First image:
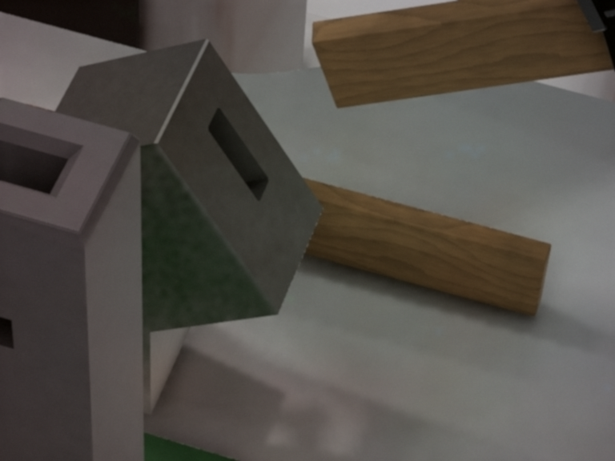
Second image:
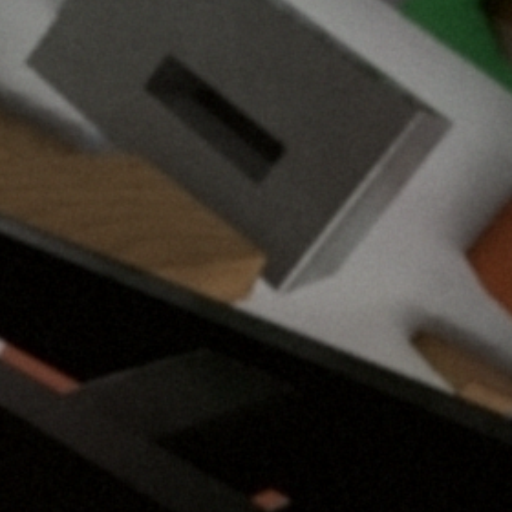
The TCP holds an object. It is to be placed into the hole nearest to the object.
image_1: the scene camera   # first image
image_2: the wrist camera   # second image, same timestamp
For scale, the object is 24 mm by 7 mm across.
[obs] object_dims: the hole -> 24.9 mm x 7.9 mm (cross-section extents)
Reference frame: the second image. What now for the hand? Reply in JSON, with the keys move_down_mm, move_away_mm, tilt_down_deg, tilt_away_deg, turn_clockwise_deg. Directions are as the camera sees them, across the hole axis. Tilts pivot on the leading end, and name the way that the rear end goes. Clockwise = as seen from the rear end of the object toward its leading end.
{"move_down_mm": -15.4, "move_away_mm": 6.6, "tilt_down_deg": -2, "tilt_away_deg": -21, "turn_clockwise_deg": 10}
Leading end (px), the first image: (324, 65)
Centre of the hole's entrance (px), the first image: (238, 154)
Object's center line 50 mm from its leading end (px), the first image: (540, 34)
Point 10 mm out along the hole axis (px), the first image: (273, 148)
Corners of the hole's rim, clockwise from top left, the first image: (218, 105), (269, 179), (259, 202), (207, 128)
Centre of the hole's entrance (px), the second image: (211, 116)
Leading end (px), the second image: (190, 224)
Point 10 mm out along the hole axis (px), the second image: (191, 113)
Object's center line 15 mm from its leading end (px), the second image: (110, 230)
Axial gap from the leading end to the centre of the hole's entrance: 30.1 mm
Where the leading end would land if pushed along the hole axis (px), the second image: (255, 216)
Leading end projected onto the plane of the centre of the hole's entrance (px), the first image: (218, 87)
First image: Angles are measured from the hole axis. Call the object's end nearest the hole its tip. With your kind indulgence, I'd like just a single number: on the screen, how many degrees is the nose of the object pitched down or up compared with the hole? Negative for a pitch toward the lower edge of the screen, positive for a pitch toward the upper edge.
+3°
